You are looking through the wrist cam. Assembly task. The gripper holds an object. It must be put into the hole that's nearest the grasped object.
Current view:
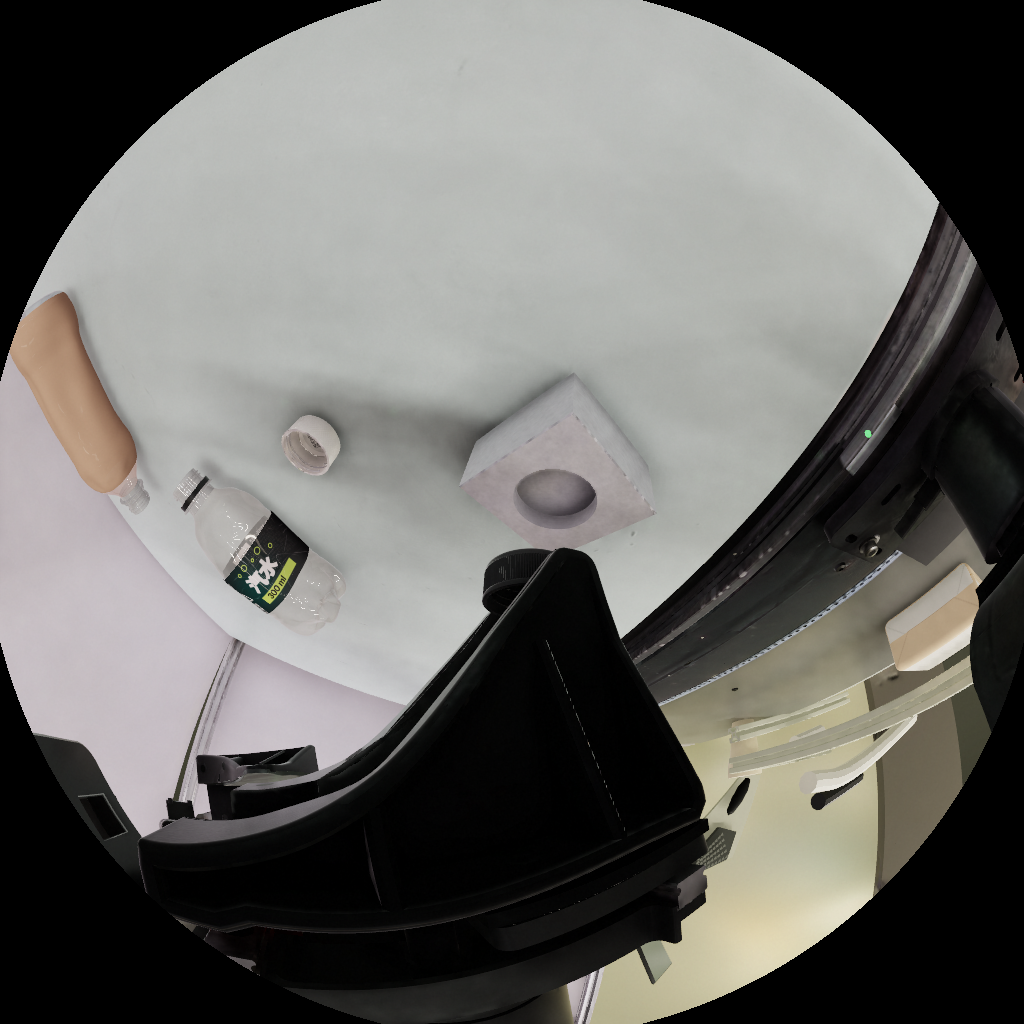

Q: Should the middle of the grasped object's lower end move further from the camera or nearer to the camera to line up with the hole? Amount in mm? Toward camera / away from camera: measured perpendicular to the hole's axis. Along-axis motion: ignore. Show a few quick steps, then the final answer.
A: Leading end at (529, 569), hole at (554, 501)
Gap along the axis ≈ 30.7 mm
Pushed straight in, it lands at (539, 503)
Its miss has a component of 3.4 px further from the camera
Scale that way ≈ 1.83 px/mm
Offset = 3.4 / 1.83 = 1.9 mm
Answer: 1.9 mm nearer

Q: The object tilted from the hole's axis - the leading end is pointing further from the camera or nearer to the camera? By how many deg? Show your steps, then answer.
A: If it were straight, the object would be seen about 56° from end-on
It's seen about 62° from end-on
Its back end leans 62 - 56 = 6° further from the camera, so its leading end points nearer to the camera
Answer: 6° nearer

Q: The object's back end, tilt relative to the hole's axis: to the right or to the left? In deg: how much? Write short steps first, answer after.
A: Leading end at (529, 569)
10 mm back along its center line: (530, 596)
If it were straight, that would be at (525, 595)
The difference has a component of 4.5 px to the right
At about 3.17 px/mm, that's 4.5 / 3.17 = 1.4 mm
Its back end leans asin(1.4 / 10) = 8° that way, so its leading end points to the left
Answer: 8° right

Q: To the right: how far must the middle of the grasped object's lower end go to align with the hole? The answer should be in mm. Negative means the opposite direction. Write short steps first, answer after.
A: Leading end at (529, 569), hole at (554, 501)
Gap along the axis ≈ 30.7 mm
Pushed straight in, it lands at (539, 503)
Its miss has a component of 15.3 px to the left
Scale that way ≈ 2.61 px/mm
Offset = 15.3 / 2.61 = 5.9 mm
Answer: 5.9

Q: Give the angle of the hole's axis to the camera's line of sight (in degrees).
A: 45

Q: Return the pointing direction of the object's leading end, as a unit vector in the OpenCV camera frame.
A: [0.01, -0.79, 0.61]

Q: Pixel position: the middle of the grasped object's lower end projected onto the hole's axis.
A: (547, 568)
